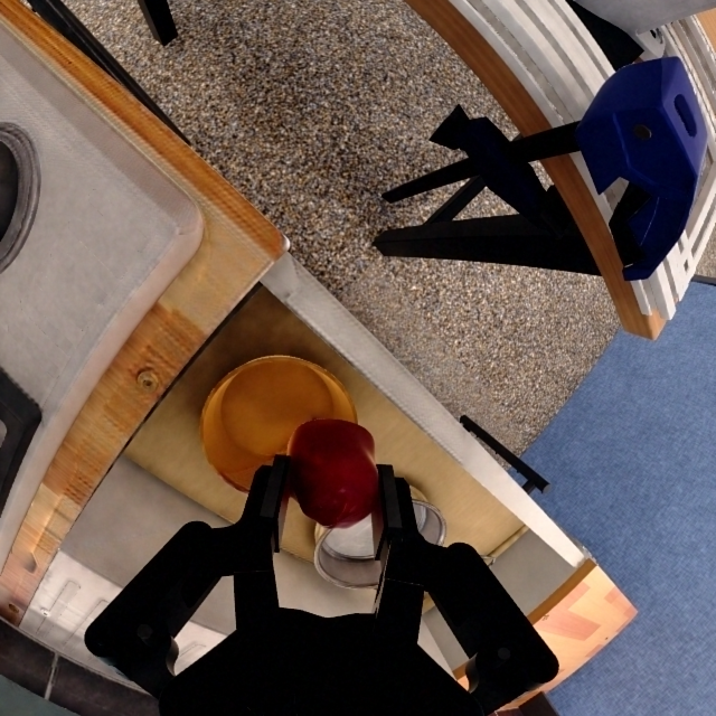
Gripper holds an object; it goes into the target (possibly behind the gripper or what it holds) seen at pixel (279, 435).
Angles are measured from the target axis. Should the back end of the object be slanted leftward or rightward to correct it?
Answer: It should be slanted rightward.

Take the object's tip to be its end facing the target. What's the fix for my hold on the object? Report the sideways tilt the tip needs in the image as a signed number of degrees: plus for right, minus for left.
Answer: -7.1°

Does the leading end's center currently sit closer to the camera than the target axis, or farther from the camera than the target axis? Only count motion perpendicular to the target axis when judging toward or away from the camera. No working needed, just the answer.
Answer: Farther

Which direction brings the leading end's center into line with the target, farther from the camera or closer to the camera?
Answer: Closer

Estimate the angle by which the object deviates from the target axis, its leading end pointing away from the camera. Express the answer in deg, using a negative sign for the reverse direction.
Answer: -9.0

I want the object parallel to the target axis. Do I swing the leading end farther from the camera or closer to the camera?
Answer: Farther
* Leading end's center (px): [330, 451]
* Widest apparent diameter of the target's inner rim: 151 px
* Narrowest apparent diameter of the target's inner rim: 133 px
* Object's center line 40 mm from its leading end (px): [340, 516]
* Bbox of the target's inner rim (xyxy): [203, 361, 354, 495]
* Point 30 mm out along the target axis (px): [284, 467]
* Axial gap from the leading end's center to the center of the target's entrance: 18.2 mm
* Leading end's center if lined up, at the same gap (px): [282, 453]
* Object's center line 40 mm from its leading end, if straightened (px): [350, 502]
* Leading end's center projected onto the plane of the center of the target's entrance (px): [323, 433]
